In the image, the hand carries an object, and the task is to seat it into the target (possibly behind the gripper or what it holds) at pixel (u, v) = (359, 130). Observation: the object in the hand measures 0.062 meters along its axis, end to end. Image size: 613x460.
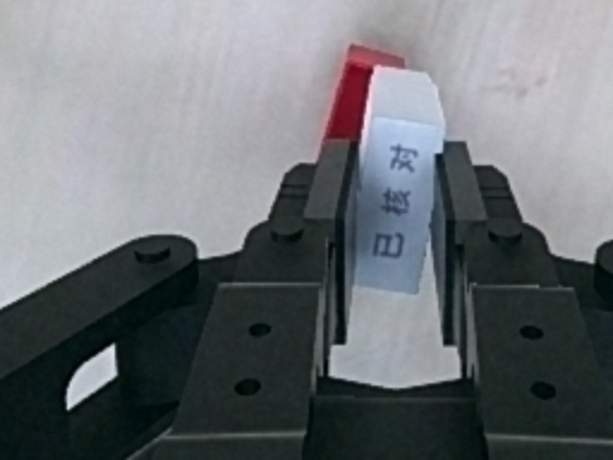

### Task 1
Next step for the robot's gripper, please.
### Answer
Swing the object's tail end 5° away from the camera, pivoting on its leading end. Roll it 7° clockwise, as seen from its tail end. Shift the object 9 mm left and 1 mm away from the camera. Then slide it straight in.
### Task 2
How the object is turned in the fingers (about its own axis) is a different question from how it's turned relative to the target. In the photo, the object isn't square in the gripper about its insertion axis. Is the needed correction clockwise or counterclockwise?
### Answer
Counterclockwise
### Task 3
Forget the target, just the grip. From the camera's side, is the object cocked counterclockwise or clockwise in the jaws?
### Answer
clockwise
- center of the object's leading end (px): (392, 131)
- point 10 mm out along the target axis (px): (358, 143)
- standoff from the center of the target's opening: 3 mm
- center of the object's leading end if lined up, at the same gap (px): (359, 133)
